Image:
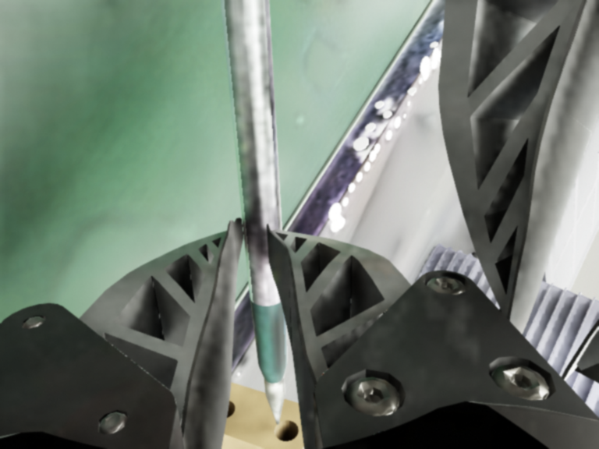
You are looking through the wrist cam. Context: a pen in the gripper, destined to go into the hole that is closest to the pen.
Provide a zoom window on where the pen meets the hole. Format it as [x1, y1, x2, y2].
[220, 339, 330, 449]
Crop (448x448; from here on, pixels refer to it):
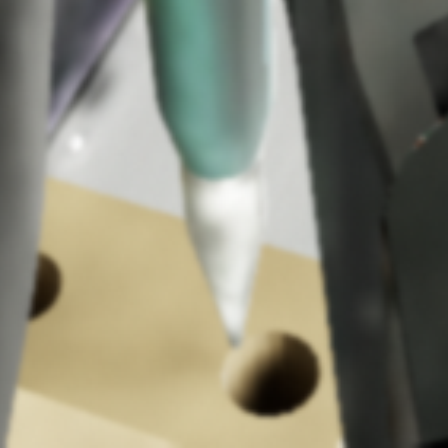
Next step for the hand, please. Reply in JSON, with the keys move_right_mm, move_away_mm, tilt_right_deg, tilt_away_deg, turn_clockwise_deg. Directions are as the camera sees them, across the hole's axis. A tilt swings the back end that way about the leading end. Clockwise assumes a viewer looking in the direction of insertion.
{"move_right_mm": 2.9, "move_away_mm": -1.5, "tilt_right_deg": 1, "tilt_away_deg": -1, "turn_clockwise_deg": 0}
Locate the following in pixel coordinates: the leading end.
(235, 344)
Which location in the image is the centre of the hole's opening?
(271, 372)
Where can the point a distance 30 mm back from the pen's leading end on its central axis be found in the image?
(215, 77)
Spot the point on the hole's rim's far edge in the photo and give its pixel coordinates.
(268, 331)
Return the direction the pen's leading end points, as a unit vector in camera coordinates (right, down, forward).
[0.03, 0.90, 0.43]
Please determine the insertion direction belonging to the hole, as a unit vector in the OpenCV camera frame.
[0.02, 0.90, 0.44]
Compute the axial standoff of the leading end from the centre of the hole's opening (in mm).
2.0 mm
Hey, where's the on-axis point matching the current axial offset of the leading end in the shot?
(270, 356)
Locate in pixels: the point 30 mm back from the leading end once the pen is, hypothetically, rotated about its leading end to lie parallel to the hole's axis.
(220, 80)
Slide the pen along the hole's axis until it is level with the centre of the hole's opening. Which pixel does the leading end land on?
(236, 360)
